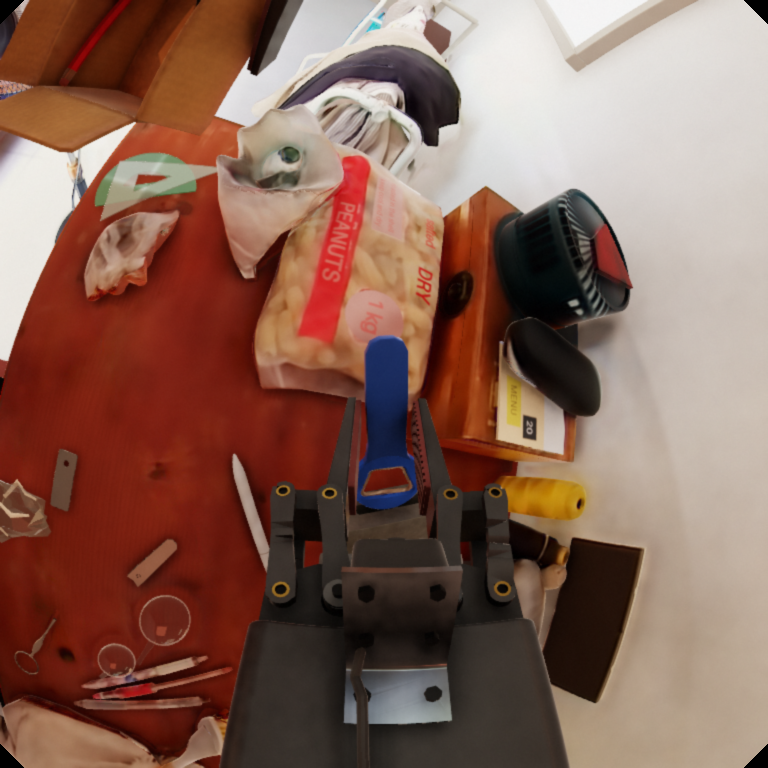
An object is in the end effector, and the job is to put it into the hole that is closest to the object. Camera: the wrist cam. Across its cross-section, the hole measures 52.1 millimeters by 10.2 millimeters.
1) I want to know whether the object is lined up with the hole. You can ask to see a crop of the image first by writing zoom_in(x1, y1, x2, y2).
zoom_in(260, 260, 560, 560)
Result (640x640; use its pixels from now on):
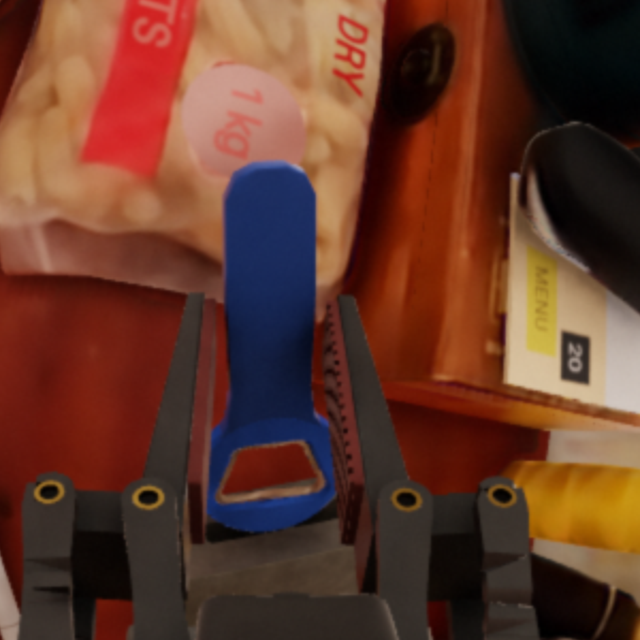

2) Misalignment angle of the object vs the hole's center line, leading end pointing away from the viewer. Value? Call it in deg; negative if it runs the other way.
1

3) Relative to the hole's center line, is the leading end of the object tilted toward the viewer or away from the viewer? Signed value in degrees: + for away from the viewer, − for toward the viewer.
1

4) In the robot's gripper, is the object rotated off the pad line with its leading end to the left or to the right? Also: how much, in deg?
2 degrees right

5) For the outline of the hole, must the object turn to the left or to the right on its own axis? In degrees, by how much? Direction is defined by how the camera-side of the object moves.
6 degrees right

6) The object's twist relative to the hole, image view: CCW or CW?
CW

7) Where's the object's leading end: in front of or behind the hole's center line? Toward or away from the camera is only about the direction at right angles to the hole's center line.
In front

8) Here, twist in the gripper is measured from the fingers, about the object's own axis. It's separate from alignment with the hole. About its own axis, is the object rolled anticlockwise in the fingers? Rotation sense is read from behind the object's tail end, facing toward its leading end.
Yes

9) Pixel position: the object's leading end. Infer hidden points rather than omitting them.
(269, 526)

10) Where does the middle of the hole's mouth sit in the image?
(277, 520)

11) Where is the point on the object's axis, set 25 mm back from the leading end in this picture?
(269, 470)

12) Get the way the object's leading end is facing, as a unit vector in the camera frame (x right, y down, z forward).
[0.00, 0.91, 0.42]

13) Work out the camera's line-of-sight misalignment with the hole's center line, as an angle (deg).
47

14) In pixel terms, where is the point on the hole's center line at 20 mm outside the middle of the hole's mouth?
(278, 477)

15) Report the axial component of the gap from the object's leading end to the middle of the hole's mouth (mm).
7

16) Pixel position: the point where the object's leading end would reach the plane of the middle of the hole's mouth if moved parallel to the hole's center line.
(269, 540)

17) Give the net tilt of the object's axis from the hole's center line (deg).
1
